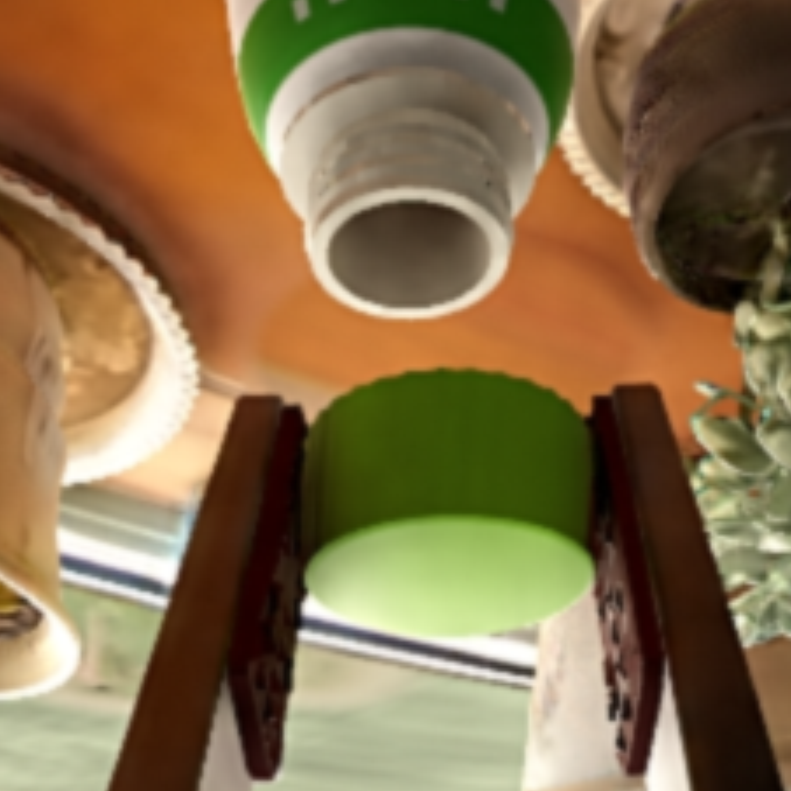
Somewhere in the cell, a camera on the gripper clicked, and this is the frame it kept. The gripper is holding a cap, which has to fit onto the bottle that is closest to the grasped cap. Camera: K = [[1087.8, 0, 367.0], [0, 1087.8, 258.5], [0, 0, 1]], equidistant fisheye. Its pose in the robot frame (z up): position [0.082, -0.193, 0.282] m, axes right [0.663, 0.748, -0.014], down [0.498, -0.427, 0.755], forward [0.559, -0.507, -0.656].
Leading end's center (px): [447, 451]
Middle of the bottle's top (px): [409, 257]
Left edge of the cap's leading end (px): [304, 453]
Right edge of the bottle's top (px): [509, 254]
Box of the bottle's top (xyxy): [310, 187, 507, 319]
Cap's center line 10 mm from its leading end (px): [448, 532]
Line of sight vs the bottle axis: 49 deg
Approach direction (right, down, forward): [0.01, -0.75, 0.66]
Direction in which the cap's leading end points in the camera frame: [0.02, -0.74, 0.67]
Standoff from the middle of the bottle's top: 27 mm
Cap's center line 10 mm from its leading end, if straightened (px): [449, 532]
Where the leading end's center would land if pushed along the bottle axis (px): [440, 265]
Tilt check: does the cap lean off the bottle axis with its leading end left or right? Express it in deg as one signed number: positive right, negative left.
0
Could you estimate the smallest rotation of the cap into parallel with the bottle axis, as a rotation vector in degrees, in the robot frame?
[0, 1, 0]
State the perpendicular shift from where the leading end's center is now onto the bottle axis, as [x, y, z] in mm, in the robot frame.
[-3.6, -2.0, 0.0]
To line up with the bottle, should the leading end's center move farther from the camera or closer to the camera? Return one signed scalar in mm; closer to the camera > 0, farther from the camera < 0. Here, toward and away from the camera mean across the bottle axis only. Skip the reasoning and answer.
+2
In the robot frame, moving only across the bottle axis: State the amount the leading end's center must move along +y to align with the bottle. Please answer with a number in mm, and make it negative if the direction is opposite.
-2
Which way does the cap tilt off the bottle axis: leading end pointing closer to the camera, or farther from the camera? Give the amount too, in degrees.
1 deg farther
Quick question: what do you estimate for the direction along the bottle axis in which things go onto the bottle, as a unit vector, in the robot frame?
[0.00, 0.00, -1.00]
